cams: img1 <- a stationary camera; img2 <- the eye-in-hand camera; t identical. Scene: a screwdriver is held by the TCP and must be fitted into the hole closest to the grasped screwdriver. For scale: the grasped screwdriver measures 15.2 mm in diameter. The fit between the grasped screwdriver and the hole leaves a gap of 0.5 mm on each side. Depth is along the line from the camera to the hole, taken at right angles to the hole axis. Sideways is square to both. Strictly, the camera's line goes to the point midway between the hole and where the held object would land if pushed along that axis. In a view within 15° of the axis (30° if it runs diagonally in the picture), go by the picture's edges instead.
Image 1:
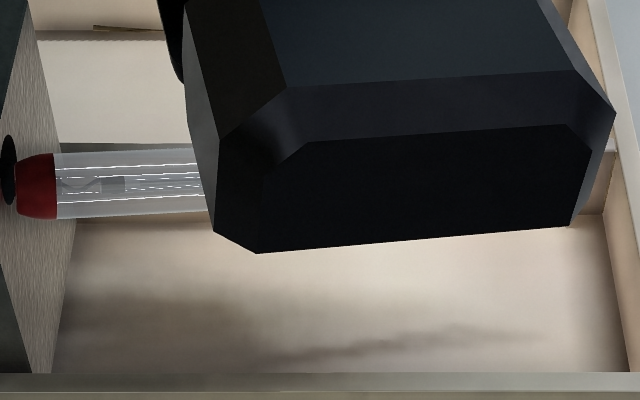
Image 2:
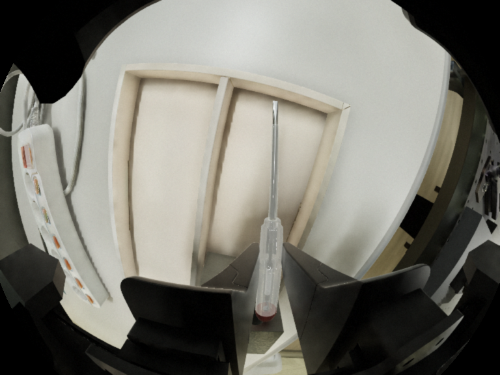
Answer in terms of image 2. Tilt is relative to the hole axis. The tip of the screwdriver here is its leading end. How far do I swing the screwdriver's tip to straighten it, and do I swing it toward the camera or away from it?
3°, away from the camera

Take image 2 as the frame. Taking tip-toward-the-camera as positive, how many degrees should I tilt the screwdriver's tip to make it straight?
-3 degrees

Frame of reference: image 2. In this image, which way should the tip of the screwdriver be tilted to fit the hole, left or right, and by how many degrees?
Left, 15 degrees

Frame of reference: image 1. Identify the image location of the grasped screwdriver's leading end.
(15, 188)

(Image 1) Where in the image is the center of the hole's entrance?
(8, 169)

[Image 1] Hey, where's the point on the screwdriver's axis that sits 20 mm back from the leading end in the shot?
(105, 183)

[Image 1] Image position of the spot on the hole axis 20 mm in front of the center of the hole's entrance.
(95, 169)

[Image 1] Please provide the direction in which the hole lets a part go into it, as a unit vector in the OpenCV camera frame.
[-1.00, 0.01, 0.02]

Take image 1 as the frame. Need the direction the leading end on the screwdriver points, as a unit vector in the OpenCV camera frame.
[-0.97, 0.05, -0.24]

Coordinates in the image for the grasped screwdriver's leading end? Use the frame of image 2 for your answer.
(265, 316)

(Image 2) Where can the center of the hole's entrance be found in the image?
(254, 315)

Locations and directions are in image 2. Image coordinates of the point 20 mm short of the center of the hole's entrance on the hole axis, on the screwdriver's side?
(261, 301)

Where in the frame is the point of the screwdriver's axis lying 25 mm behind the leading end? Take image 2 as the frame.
(267, 293)

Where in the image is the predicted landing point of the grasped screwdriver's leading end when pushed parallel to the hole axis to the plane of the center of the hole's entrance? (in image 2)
(264, 318)

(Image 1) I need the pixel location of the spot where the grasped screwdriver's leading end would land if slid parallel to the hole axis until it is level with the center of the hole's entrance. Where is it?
(2, 188)
